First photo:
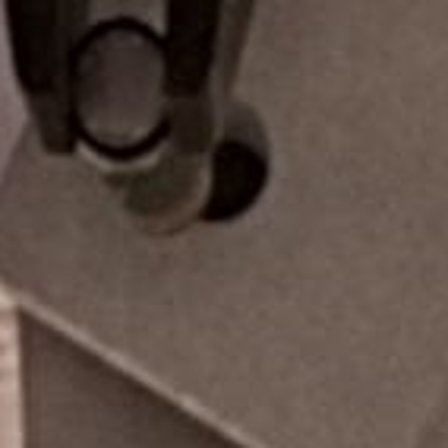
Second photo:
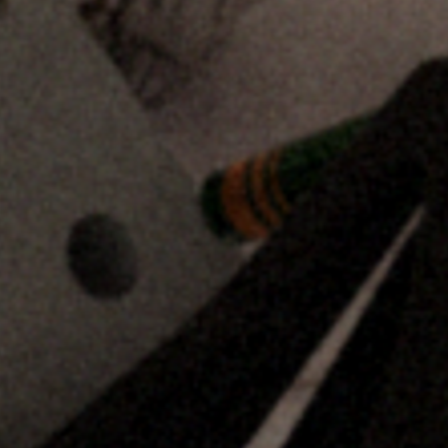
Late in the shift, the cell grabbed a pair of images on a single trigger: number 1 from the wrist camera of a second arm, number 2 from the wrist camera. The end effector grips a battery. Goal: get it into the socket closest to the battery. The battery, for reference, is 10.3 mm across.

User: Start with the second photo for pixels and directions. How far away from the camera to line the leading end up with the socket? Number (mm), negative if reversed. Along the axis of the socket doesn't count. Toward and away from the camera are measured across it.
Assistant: -6.7
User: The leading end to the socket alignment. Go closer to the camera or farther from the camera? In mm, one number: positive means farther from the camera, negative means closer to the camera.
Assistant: -6.7
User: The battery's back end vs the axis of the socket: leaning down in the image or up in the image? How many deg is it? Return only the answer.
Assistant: 1 degree down
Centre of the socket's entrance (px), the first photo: (216,158)
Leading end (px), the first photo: (163,180)
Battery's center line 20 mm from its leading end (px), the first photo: (145,141)
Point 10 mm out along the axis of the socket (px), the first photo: (213,140)
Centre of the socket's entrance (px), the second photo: (103,257)
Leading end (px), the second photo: (223,209)
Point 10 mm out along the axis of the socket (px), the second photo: (148,240)
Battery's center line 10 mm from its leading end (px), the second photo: (279,190)
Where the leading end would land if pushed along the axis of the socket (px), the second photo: (138,241)
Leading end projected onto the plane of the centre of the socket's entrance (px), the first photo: (173,209)
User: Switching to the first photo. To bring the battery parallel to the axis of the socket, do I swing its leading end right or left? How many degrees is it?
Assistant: 1 degree left
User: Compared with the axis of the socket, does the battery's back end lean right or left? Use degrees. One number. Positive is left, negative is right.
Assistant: +1
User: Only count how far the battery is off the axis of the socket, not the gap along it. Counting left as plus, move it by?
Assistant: -4.8 mm
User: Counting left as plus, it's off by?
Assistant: 4.8 mm
